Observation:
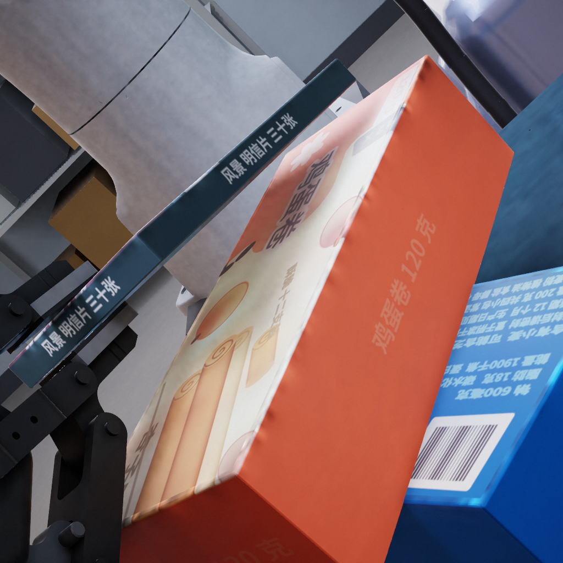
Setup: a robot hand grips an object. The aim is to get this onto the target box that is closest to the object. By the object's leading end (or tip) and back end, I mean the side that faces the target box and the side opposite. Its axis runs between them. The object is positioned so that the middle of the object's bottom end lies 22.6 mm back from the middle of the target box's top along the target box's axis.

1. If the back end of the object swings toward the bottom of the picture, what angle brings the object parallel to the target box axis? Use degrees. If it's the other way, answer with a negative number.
3.0
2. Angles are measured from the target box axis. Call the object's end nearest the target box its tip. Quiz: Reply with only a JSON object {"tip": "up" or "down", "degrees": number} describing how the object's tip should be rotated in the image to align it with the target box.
{"tip": "up", "degrees": 3.0}
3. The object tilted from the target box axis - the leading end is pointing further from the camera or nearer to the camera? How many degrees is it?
Nearer, 13.2°
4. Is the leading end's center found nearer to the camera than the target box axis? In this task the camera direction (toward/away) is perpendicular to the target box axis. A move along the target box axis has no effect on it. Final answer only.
No
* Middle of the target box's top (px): [266, 275]
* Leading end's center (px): [201, 227]
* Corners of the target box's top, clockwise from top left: [284, 153], [427, 52], [235, 473], [64, 553]
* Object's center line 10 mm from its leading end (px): [183, 208]
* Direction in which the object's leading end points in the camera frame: [0.69, 0.72, 0.07]
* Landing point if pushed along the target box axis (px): [243, 267]
